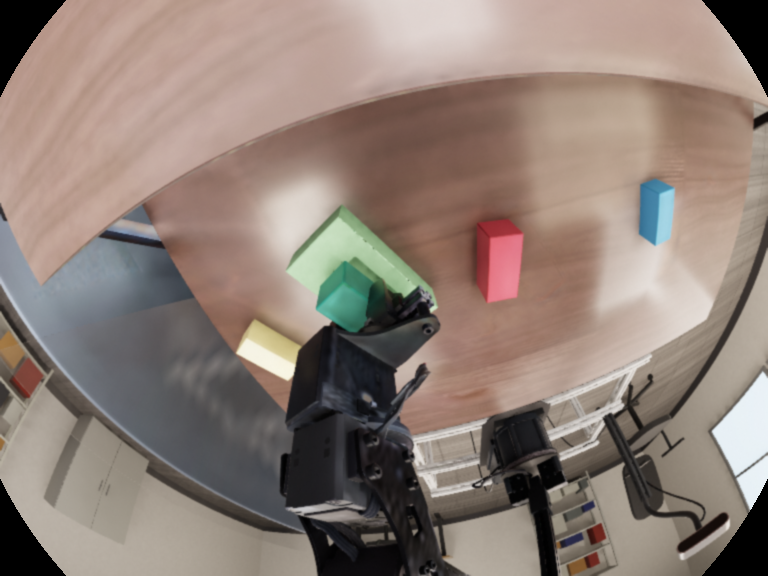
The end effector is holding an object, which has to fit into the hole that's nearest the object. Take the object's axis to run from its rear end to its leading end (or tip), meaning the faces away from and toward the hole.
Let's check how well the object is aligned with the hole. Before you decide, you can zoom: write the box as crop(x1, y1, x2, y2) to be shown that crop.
crop(280, 200, 450, 370)
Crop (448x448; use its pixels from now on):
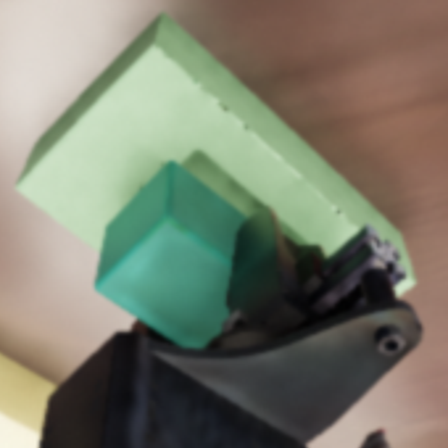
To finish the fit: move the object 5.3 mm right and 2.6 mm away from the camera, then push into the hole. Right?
No. Turn the object 2° clockwise, as seen from its rear end. Then make that move, and slide it straight in.
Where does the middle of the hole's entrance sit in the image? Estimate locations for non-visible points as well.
[239, 246]
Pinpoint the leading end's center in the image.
[220, 254]
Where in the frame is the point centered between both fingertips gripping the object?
[222, 275]
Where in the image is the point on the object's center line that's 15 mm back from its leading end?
[221, 286]
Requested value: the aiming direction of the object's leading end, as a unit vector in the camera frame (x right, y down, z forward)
[-0.07, -0.55, 0.83]
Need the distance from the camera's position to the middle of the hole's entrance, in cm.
22.7 cm
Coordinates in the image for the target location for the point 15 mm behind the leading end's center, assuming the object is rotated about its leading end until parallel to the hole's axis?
[220, 287]
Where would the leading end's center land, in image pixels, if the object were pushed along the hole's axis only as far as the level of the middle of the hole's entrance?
[220, 239]
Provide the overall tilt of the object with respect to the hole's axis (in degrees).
1°
